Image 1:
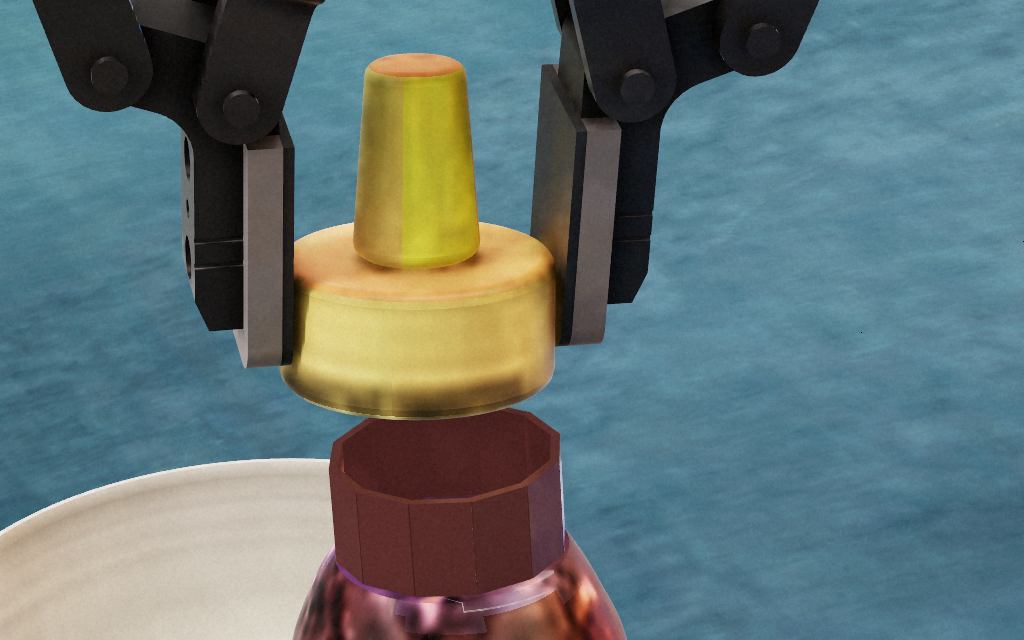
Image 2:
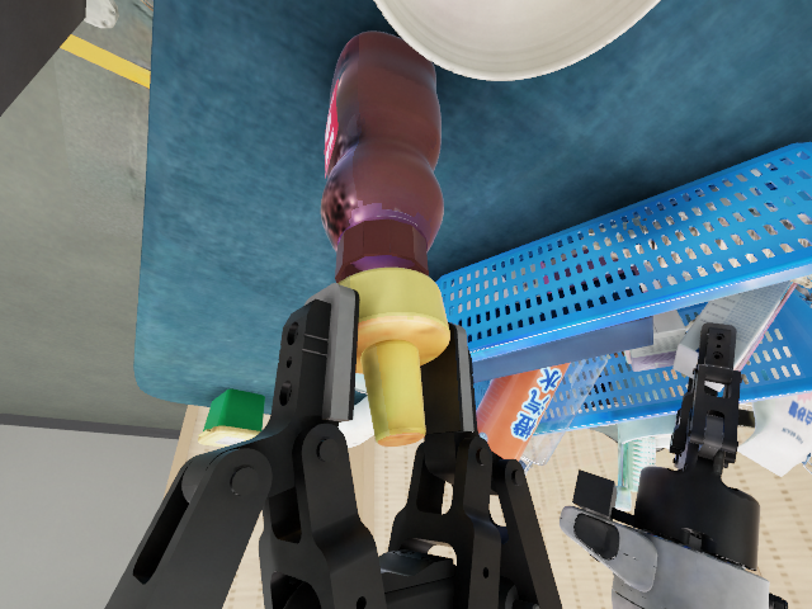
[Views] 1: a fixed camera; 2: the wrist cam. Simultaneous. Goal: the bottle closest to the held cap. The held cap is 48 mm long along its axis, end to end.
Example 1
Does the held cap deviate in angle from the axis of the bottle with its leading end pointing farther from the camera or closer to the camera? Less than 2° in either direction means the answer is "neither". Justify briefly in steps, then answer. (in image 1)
If it were straight, the held cap would be seen about 65° from end-on
It's seen about 71° from end-on
Its back end leans 71 - 65 = 6° farther from the camera, so its leading end points closer to the camera
Answer: Closer
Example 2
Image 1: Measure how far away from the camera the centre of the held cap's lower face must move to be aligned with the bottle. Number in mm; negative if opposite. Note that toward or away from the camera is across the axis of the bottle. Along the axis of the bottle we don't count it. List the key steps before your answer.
Image 1: leading end at x=417, y=377, bottle at x=445, y=450
Image 2: leading end at x=382, y=301, bottle at x=382, y=282
Let g be the gap along the axis, d the offset away from image 1's camera, and s the offset to the right in image 1
s ≈ -3.3 mm
In image 1 it looks 11.2 mm out along the axis: 0.9 g + 0.44 d = 11.2
In image 2 it looks 6.6 mm out along the axis: 0.82 g - 0.38 d + 0.43 s = 6.6
Solving: g = 11.1 mm, d = 2.8 mm
Answer: -2.8
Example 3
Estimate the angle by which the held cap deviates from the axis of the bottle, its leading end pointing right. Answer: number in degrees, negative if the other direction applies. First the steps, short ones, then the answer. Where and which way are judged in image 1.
Leading end at x=417, y=377
30 mm back along its center line: x=416, y=182
If it were straight, that would be at x=403, y=189
The difference has a component of 13.4 px right
At about 6.88 px/mm, that's 13.4 / 6.88 = 1.9 mm
Its back end leans asin(1.9 / 30) = 4° that way, so its leading end points left
Answer: -4
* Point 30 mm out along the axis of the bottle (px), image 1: x=431, y=265
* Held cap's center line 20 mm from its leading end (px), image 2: x=389, y=352
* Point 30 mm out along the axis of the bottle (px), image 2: x=382, y=356
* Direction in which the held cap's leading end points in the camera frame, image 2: [-0.14, -0.84, 0.53]
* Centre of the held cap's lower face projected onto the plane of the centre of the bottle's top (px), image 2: x=382, y=275
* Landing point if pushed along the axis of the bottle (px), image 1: x=422, y=444
